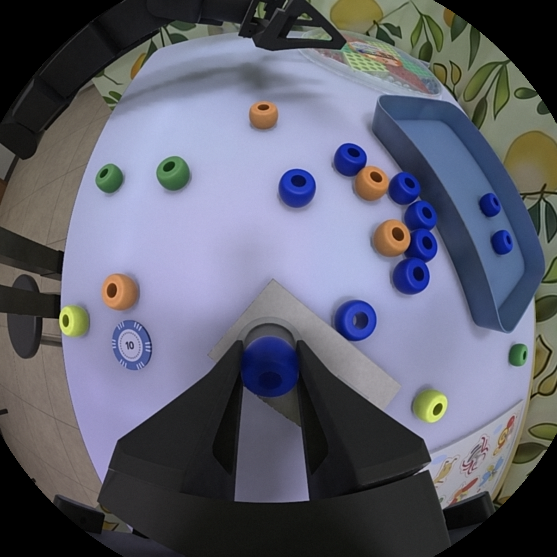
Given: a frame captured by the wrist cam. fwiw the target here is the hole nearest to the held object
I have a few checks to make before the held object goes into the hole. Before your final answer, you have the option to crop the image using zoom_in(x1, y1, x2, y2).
zoom_in(210, 320, 310, 420)
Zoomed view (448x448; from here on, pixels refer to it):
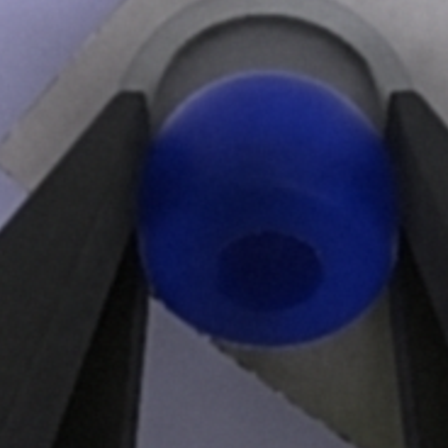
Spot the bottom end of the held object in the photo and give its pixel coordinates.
[268, 155]
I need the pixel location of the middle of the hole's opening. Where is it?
[266, 140]
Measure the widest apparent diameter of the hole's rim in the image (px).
256 px
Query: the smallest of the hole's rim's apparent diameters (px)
247 px
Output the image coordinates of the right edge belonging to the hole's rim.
[394, 139]
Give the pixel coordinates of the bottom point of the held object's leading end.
[268, 235]
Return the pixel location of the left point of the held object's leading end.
[162, 153]
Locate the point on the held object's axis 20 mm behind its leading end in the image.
[268, 266]
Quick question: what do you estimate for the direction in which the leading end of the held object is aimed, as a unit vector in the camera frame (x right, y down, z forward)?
[-0.04, -0.26, 0.97]
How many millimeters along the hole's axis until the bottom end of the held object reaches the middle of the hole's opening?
Unclear from nearly end-on: roughly 1 to 15 mm. A side view would help.
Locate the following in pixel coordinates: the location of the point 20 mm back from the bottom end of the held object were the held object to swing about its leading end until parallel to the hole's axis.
[267, 189]
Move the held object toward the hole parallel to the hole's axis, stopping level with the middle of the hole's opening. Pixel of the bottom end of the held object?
[268, 138]
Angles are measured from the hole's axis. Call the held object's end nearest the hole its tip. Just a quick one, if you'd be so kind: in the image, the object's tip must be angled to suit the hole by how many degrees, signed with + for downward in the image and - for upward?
+25°
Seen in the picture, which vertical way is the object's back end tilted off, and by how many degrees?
Down, 25°
